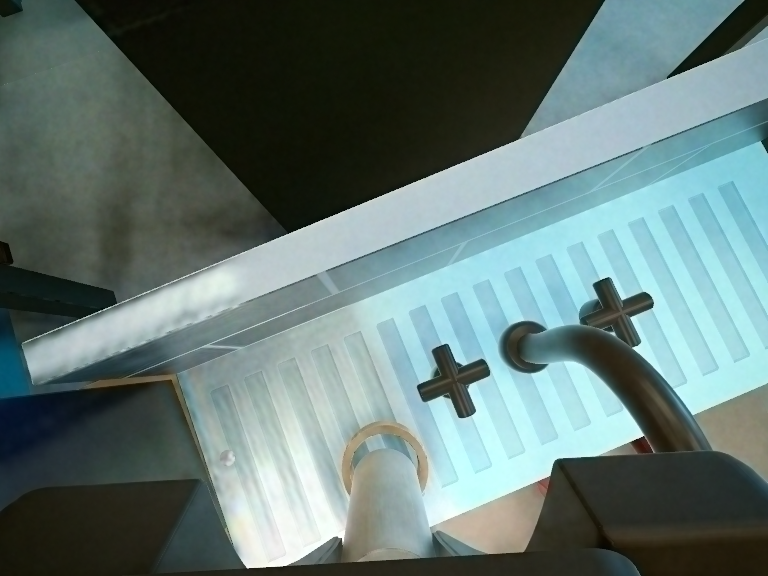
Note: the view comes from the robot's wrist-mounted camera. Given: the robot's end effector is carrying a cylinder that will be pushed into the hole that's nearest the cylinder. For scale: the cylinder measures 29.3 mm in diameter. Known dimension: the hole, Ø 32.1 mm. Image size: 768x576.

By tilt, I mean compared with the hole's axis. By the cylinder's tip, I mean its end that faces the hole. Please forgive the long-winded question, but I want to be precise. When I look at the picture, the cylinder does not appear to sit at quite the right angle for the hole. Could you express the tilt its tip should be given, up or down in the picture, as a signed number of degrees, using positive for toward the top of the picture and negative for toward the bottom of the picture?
-5.9°
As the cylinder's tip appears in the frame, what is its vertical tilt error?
Tip tilted up
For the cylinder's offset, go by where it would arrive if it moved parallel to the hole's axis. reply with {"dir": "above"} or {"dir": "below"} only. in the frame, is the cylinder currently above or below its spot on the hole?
{"dir": "below"}
